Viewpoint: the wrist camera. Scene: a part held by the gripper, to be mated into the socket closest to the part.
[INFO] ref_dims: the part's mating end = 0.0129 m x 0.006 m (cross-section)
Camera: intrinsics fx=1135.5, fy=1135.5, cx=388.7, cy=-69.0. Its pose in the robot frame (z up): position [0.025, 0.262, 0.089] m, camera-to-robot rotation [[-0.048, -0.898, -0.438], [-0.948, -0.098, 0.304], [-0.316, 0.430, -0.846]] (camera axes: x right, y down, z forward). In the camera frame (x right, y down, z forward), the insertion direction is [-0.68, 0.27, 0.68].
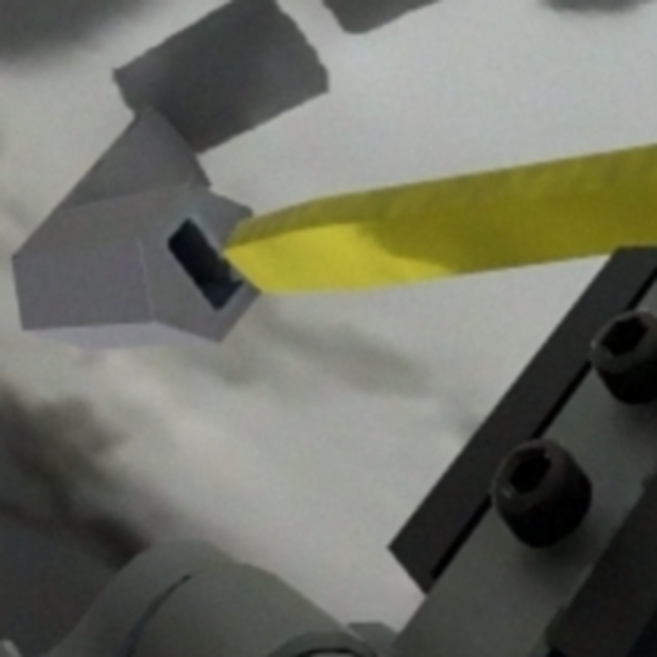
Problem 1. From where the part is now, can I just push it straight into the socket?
Not yet. Turn the part 8.8 degrees clockwise, as seen from its rear end. Then guide it straight in.

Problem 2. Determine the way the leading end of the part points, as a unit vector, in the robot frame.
[-0.52, 0.82, -0.25]

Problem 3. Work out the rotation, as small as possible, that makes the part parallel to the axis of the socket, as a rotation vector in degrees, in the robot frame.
[0, 0, -1]

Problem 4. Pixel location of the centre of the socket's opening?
x=206, y=262

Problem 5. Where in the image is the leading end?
x=249, y=257

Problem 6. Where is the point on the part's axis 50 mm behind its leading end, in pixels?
x=499, y=221

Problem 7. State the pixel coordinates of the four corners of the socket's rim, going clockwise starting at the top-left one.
x=194, y=210, x=246, y=279, x=217, y=314, x=164, y=243

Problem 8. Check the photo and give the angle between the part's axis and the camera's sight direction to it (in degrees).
35.8 degrees

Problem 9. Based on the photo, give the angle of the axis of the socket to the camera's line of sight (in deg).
34.2 degrees

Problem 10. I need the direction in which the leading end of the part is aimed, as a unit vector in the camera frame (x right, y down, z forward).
[-0.67, 0.28, 0.69]

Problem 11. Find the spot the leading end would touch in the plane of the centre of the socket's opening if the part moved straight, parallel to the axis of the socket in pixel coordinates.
x=206, y=262
